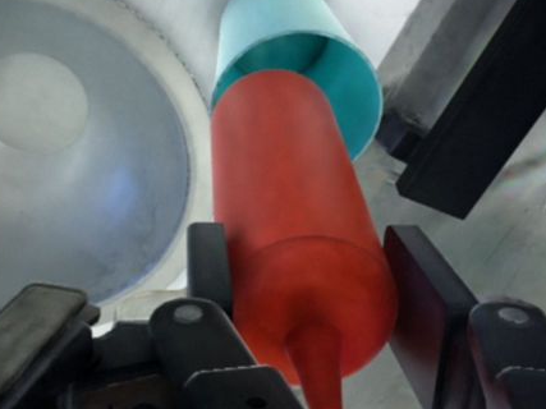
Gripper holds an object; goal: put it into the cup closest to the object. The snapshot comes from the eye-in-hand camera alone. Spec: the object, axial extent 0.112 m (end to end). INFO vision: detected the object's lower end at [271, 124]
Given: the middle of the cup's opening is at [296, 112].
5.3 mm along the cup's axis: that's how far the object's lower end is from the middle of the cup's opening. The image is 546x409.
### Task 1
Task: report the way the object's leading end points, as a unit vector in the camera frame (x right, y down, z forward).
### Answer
[0.03, -0.52, 0.85]
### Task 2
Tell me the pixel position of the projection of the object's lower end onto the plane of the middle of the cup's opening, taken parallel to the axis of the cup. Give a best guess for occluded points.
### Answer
[269, 116]
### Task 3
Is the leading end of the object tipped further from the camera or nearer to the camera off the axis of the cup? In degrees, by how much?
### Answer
Further, 0.9°
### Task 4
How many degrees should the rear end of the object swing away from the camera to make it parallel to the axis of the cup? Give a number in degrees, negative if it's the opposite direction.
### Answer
0.9
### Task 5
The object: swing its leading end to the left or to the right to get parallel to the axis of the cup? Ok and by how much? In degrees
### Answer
0.0°
